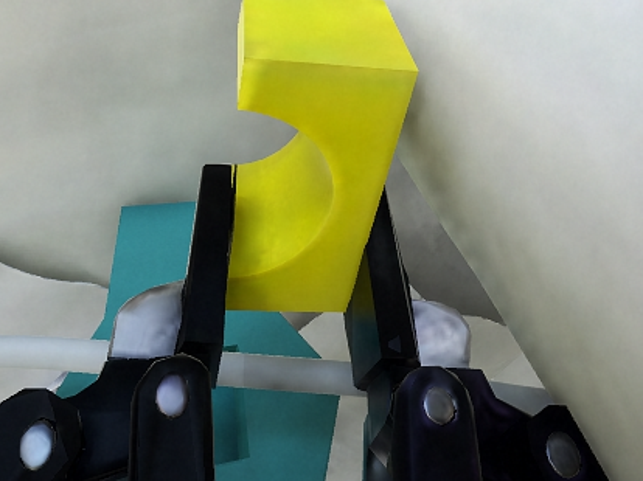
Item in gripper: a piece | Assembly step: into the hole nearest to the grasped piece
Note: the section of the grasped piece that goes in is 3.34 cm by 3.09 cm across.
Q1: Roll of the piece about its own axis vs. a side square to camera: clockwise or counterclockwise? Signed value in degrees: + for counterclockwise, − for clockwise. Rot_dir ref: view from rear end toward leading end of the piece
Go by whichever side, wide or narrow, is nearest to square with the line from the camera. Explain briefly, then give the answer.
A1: Across its leading end, its midline runs from [217, 245] to [343, 252]
Square to the camera, that would run from [219, 234] to [344, 264]
So it's rolled about 13° counterclockwise
Answer: 13

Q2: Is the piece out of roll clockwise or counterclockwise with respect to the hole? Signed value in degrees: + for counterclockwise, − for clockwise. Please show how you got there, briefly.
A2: Across its leading end, its midline runs from [217, 245] to [343, 252]
Matched to the hole, that would run from [217, 255] to [340, 243]
So it's rolled about 11° clockwise
Answer: -11

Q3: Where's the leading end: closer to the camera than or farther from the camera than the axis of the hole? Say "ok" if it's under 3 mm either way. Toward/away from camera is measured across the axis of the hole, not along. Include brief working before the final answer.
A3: Leading end at [281, 249], hole at [198, 404]
Gap along the axis ≈ 82.1 mm
Pushed straight in, it lands at [243, 433]
Its miss has a component of 20.1 px closer to the camera
Scale that way ≈ 3.52 px/mm
Offset = 20.1 / 3.52 = 5.7 mm
Answer: closer

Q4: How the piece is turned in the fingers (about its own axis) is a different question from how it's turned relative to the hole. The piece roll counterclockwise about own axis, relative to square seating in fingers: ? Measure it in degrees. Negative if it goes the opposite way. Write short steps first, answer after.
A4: Across its leading end, its midline runs from [217, 245] to [343, 252]
Square in the fingers, that would run from [217, 245] to [343, 253]
So it's rolled about 0°
Answer: 0

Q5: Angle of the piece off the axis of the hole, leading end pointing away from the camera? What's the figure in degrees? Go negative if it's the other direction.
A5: 0

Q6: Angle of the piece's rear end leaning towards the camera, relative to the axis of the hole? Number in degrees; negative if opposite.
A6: 0
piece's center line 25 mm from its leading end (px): [297, 169]
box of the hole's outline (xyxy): [145, 345, 248, 479]
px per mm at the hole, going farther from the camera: 3.4
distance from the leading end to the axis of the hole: 16.6 mm
